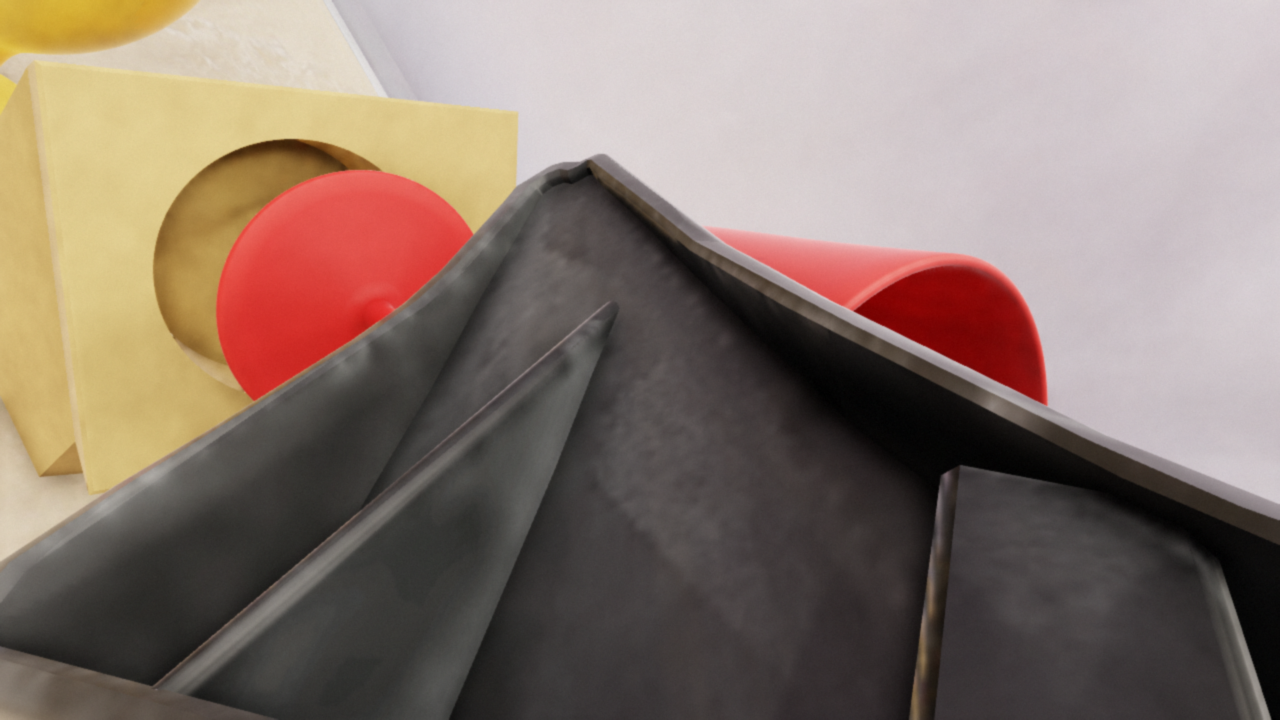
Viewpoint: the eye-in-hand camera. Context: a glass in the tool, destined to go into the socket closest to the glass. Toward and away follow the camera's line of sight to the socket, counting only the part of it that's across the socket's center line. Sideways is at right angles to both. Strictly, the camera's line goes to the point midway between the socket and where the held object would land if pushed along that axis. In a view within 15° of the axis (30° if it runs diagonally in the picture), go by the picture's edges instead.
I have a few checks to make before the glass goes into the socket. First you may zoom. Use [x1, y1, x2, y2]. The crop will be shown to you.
[0, 0, 630, 630]
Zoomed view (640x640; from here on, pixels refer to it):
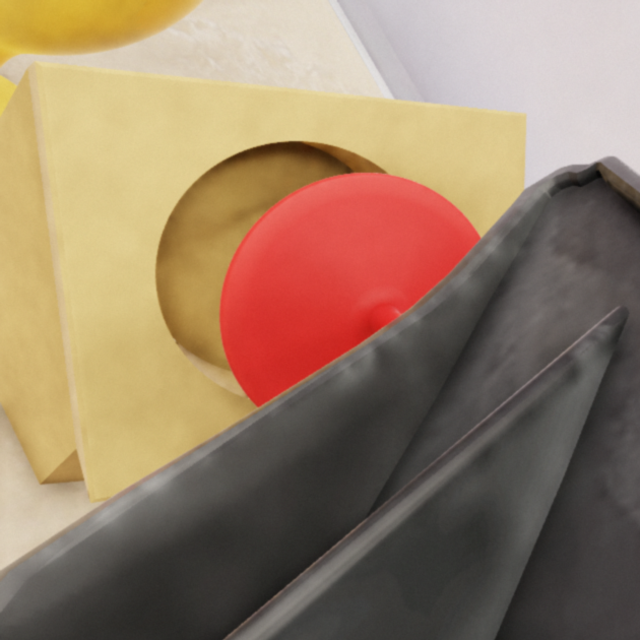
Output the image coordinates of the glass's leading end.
[370, 313]
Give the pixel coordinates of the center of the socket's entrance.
[311, 279]
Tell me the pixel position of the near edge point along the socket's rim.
[175, 205]
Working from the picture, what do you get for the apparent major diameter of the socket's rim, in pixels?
282 px
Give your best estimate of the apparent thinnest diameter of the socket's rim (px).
264 px
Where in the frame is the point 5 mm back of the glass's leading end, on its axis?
[377, 317]
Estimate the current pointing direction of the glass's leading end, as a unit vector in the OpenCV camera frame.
[-0.64, -0.26, 0.72]
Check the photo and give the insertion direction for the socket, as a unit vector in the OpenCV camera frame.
[-0.63, -0.25, 0.74]
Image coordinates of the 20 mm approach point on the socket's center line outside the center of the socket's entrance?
[334, 291]
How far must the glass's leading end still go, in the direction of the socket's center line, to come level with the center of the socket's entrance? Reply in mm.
25 mm
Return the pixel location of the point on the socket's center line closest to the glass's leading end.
[339, 294]
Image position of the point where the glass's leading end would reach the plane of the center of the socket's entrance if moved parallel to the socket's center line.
[340, 296]
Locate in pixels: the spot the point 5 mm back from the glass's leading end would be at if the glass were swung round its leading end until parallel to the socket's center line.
[377, 316]
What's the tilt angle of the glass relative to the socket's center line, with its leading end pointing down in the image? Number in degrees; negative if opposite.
0
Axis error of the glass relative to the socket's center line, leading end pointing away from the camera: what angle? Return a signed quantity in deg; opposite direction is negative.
-1
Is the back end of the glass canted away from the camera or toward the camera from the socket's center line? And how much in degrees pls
away, 1°
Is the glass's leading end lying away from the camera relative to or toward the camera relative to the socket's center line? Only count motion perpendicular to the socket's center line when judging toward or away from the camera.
away
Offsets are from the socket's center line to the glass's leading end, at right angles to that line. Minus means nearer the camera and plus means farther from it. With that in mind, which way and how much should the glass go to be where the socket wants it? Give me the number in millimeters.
-10 mm
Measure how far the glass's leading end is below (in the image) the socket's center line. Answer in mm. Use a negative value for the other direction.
0
